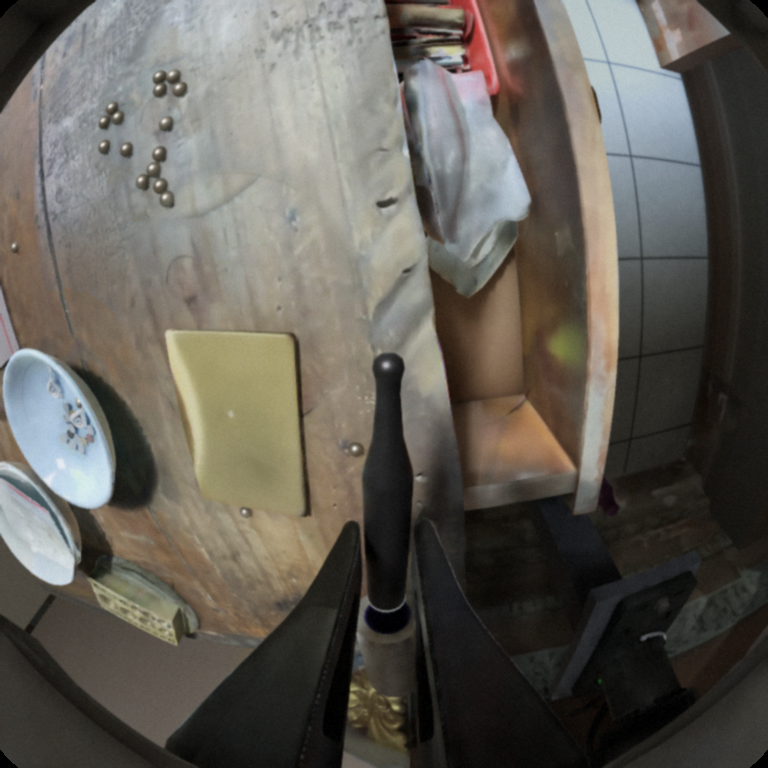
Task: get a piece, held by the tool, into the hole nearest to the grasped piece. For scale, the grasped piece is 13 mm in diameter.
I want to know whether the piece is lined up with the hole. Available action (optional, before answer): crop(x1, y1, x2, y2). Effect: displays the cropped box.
crop(330, 450, 530, 650)
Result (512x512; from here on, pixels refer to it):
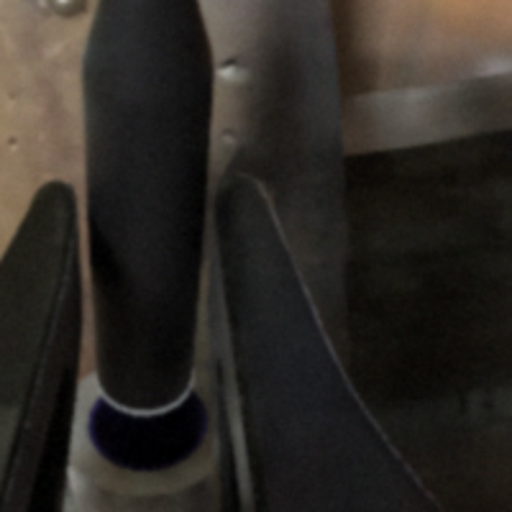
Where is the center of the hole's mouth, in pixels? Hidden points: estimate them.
[147, 422]
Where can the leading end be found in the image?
[144, 384]
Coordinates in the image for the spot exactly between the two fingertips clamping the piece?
[148, 211]
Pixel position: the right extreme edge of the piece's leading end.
[189, 380]
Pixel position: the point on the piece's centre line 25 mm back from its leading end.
[145, 276]
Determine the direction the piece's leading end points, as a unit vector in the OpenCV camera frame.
[0.00, 0.91, 0.42]
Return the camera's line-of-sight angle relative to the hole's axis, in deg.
32
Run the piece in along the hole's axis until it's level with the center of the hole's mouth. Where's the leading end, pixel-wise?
[149, 425]
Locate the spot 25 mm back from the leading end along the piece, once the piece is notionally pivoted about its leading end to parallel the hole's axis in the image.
[131, 268]
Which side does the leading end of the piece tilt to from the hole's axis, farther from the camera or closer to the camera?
farther
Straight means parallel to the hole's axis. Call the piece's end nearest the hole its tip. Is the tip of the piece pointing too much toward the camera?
No
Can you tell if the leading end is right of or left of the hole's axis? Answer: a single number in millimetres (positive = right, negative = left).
0.2
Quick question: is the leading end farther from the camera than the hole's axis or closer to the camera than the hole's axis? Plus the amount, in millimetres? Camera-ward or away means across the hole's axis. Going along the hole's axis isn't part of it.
0.6 mm closer
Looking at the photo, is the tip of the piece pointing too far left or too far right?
It's pointing too far left.
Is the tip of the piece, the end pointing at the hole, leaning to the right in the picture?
No
